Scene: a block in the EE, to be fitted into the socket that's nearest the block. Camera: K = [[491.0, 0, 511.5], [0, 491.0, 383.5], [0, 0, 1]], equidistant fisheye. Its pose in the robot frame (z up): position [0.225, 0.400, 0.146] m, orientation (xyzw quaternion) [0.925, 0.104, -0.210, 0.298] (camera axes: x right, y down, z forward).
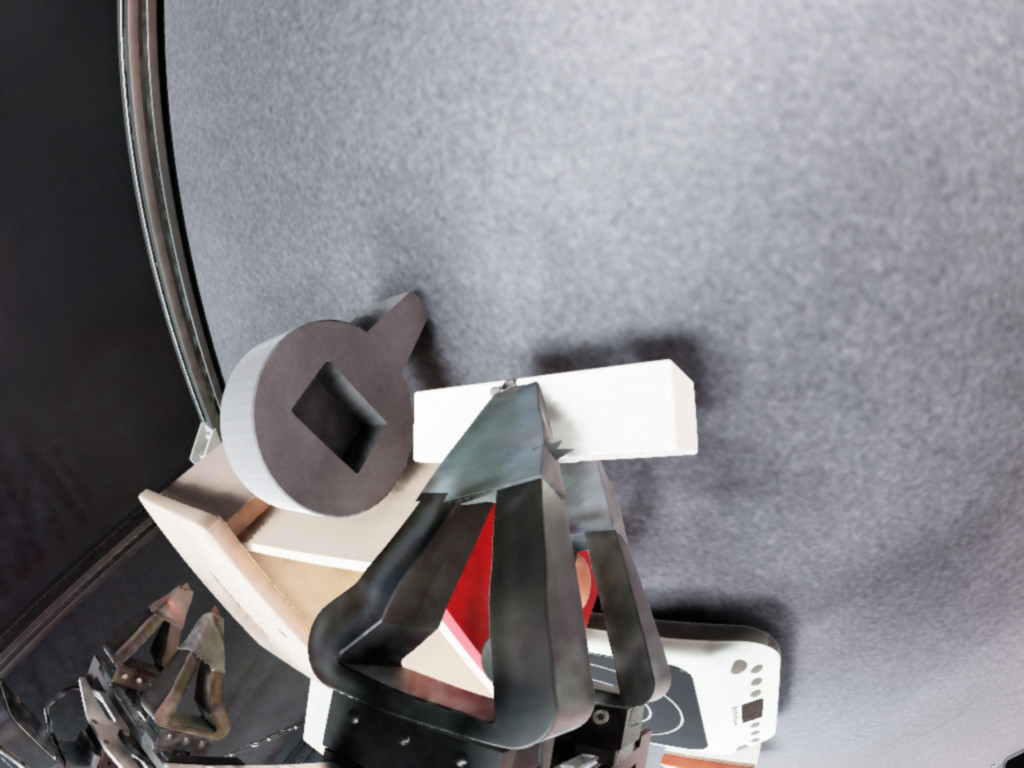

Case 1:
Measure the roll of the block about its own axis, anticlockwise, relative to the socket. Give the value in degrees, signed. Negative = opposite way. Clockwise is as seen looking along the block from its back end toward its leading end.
+35
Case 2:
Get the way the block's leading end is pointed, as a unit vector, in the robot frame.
[-0.89, -0.44, 0.08]
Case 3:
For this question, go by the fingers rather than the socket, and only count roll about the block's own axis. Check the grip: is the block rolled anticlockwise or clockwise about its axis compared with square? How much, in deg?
Anticlockwise, 19°
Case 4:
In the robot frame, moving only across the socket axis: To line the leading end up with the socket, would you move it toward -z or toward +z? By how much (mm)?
+z, 9 mm
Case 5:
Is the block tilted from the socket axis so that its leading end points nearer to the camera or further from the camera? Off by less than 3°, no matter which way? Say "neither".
Nearer
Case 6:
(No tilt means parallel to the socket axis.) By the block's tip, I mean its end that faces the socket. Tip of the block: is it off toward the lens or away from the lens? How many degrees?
Toward the lens, 6°
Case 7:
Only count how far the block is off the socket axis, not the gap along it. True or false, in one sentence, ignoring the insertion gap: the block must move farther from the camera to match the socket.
False, it must not move farther from the camera.
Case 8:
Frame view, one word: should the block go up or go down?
up
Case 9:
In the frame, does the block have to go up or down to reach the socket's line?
It has to go up in the frame.
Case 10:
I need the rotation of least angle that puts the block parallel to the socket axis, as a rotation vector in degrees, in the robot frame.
[2, -4, 3]
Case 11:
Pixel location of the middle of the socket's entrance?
x=342, y=417
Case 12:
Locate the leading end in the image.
x=445, y=430
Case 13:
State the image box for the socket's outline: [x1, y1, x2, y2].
[290, 359, 387, 474]
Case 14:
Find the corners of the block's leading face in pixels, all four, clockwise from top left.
x=413, y=391, x=473, y=404, x=473, y=464, x=412, y=461
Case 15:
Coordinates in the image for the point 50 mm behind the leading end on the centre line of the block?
x=599, y=418
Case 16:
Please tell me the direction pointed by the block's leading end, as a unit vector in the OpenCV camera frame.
[-0.86, 0.11, 0.50]
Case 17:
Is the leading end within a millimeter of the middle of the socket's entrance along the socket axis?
No
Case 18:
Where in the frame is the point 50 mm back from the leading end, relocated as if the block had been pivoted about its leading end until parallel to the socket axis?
x=591, y=418
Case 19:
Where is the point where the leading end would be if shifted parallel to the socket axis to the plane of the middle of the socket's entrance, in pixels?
x=376, y=435
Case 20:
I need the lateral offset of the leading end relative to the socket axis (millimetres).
16 mm
